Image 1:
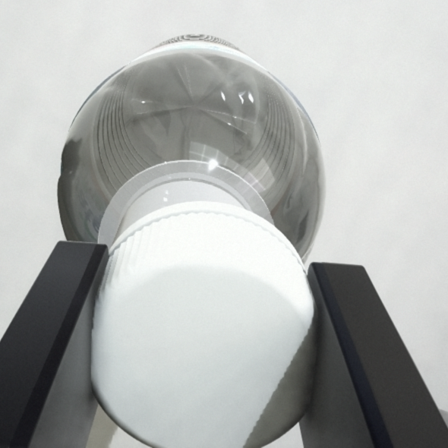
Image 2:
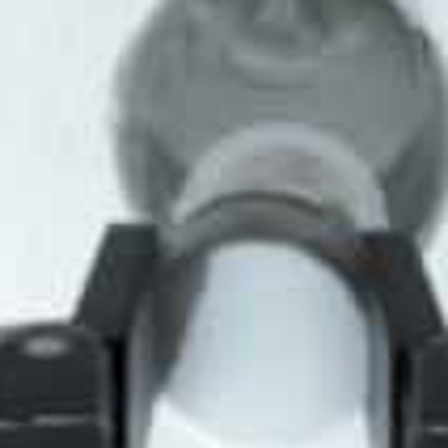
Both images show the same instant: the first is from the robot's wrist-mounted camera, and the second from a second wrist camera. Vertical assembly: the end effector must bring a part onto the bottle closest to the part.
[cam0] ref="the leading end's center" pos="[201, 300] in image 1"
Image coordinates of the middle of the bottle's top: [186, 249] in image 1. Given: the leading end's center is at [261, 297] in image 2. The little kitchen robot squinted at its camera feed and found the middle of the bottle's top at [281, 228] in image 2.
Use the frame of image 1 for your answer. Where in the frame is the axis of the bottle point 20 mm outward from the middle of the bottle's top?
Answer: [184, 302]
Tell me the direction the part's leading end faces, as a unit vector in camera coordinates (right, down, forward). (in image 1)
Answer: [0.06, -0.28, 0.96]
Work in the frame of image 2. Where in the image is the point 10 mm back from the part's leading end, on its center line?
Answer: [259, 330]
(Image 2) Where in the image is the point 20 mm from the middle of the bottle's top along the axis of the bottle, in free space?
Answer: [280, 290]
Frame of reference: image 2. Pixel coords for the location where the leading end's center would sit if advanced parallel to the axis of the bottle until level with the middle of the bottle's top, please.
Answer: [265, 232]
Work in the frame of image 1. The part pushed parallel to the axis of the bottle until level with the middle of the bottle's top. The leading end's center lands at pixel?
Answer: [201, 247]
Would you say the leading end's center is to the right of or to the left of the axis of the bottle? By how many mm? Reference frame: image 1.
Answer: 2.5 mm right
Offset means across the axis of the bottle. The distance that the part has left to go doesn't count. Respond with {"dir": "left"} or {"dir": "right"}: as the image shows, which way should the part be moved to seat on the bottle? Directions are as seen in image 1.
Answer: {"dir": "left"}
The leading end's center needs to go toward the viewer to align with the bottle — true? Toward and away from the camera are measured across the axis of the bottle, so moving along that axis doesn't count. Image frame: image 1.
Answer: No
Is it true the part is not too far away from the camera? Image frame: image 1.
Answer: Yes
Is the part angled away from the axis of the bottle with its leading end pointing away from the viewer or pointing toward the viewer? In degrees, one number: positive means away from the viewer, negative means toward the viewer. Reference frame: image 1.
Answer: -3
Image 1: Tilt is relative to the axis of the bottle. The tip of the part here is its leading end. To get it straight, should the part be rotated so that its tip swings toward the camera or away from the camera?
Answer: Away from the camera
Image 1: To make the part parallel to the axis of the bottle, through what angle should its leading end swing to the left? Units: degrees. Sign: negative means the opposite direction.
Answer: 0
